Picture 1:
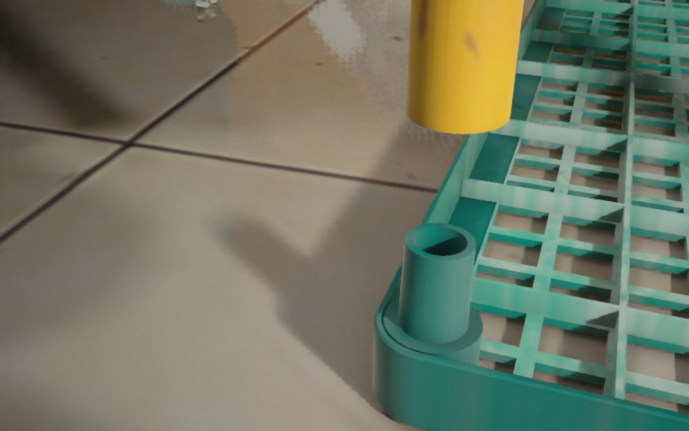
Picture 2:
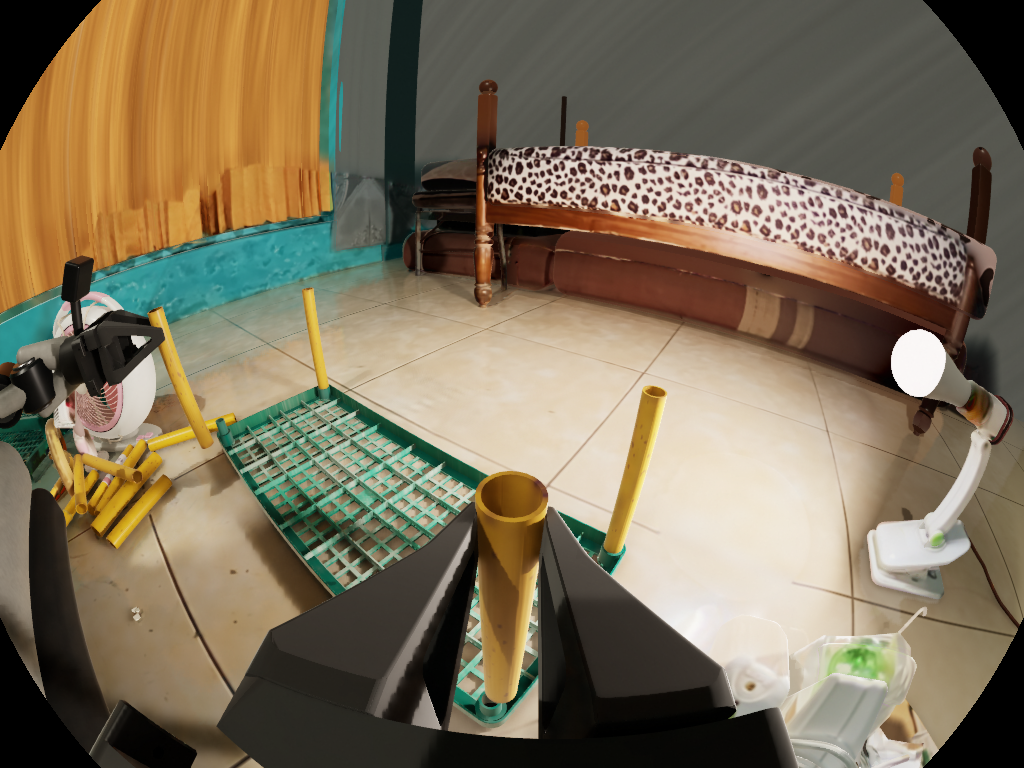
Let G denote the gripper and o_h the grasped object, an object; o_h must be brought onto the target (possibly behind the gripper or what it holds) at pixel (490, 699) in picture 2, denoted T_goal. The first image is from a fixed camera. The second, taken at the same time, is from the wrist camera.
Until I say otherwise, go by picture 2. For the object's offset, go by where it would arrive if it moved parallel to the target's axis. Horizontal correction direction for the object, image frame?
left
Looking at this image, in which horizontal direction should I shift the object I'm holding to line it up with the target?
To the left.
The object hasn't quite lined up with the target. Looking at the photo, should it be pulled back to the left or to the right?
It should be pulled back to the left.
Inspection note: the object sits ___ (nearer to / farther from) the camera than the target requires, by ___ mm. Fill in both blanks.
Nearer to, 2.3 mm
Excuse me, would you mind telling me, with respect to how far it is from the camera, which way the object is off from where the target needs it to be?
Too near the camera
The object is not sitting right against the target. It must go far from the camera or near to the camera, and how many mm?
Far from the camera, by 2.3 mm.
